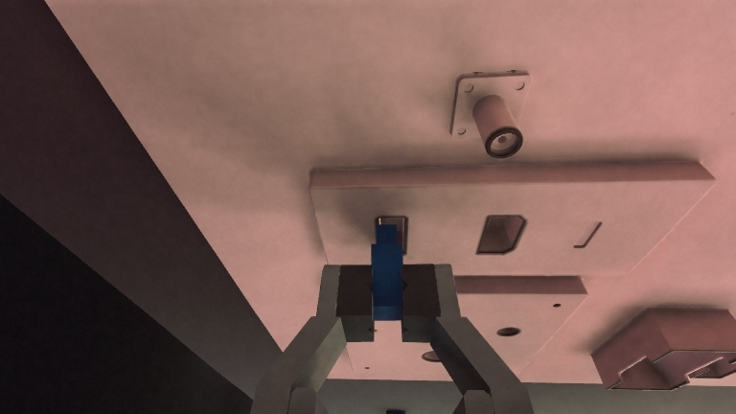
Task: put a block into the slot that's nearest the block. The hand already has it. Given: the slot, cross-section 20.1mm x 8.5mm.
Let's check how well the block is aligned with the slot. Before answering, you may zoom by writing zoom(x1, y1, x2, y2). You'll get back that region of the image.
zoom(310, 180, 460, 330)
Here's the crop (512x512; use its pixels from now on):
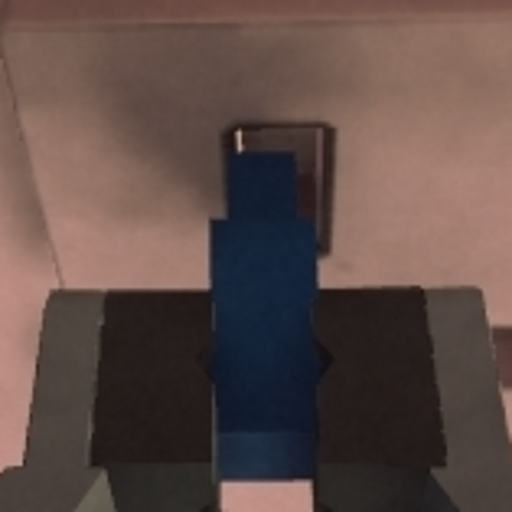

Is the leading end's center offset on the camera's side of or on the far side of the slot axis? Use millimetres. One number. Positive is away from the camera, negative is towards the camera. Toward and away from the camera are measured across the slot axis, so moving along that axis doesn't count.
-1.8

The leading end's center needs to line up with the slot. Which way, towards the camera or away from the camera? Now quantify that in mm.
Away, 1.8 mm

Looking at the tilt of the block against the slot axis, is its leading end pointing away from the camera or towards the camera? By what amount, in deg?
0°

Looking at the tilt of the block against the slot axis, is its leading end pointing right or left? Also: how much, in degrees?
Left, 1°

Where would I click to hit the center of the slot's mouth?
(280, 195)

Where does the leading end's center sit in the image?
(263, 208)

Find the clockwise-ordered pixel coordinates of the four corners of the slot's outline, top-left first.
(235, 131), (325, 129), (321, 251), (242, 252)

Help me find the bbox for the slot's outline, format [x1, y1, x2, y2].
[235, 129, 325, 252]

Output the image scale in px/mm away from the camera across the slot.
6.0

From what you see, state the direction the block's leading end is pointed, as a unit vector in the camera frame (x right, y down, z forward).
[0.02, -0.74, 0.67]

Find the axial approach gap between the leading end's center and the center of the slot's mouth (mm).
3.0 mm

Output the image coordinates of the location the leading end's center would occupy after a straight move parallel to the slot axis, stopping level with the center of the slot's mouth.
(263, 184)
